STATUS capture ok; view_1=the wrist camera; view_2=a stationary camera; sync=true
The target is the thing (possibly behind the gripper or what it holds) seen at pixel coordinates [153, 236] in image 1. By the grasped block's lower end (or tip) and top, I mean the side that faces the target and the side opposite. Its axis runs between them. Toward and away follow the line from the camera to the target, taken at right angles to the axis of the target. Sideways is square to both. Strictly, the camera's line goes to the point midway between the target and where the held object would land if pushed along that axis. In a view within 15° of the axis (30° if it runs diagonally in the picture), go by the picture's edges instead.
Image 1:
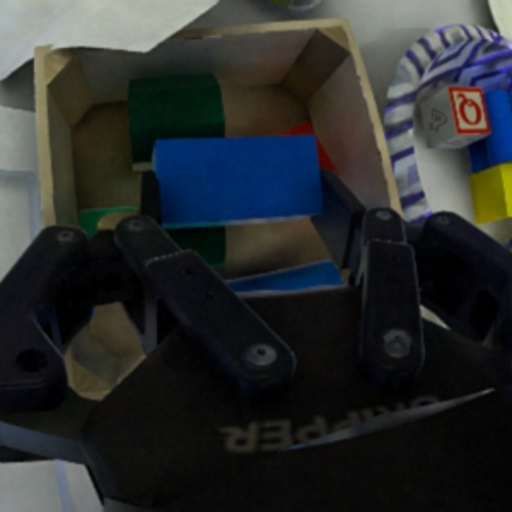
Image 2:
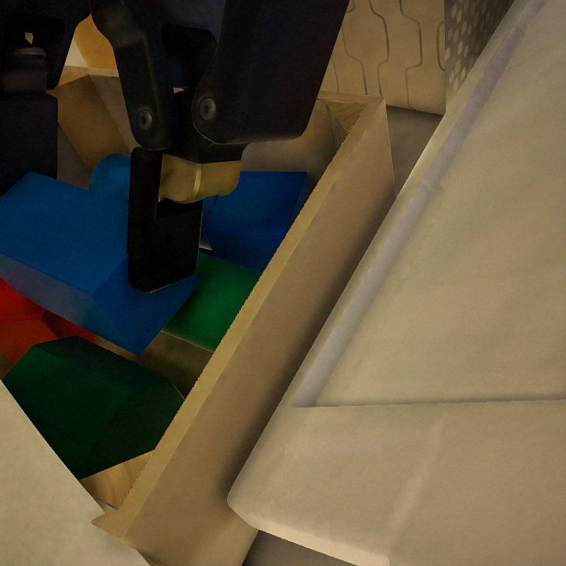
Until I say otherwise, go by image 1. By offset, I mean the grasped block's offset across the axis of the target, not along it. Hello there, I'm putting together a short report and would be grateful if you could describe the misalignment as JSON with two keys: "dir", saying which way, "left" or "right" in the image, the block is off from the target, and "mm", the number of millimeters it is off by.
{"dir": "right", "mm": 29}
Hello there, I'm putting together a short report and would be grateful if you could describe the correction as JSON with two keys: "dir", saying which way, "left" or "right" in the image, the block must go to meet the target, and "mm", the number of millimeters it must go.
{"dir": "left", "mm": 29}
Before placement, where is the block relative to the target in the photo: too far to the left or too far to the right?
It's too far to the right.
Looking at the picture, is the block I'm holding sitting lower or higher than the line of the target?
higher
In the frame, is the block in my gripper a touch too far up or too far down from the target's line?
up
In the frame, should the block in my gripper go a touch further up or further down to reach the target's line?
down
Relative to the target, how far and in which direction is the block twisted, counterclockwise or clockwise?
It's twisted 3° clockwise.
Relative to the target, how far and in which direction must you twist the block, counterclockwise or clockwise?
Twist it 3° counterclockwise.
